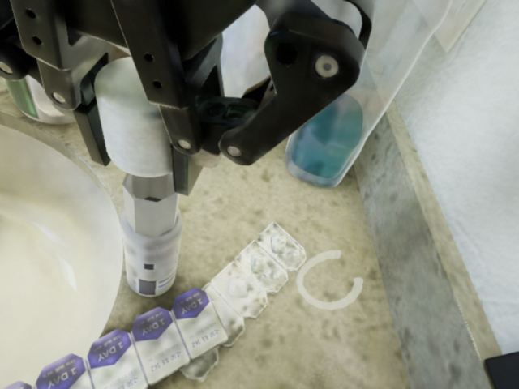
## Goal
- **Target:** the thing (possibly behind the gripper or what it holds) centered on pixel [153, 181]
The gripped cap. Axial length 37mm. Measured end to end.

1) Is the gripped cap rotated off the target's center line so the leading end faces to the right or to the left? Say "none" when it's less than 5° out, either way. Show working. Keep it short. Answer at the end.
Leading end at (148, 148)
30 mm back along its center line: (145, 97)
If it were straight, that would be at (148, 95)
The difference has a component of 3.2 px to the left
At about 2.72 px/mm, that's 3.2 / 2.72 = 1.2 mm
Its back end leans asin(1.2 / 30) = 2° that way, so its leading end points to the right
=> none

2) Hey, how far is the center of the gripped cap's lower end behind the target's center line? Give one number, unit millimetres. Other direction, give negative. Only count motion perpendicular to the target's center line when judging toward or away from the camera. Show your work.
Leading end at (148, 148), target at (153, 181)
Gap along the axis ≈ 28.3 mm
Pushed straight on, it lands at (148, 186)
Its miss has a component of 5.6 px toward the viewer
Scale that way ≈ 1.51 px/mm
Offset = 5.6 / 1.51 = 3.7 mm
=> -3.7
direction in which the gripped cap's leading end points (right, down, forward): [-0.21, 0.55, 0.80]
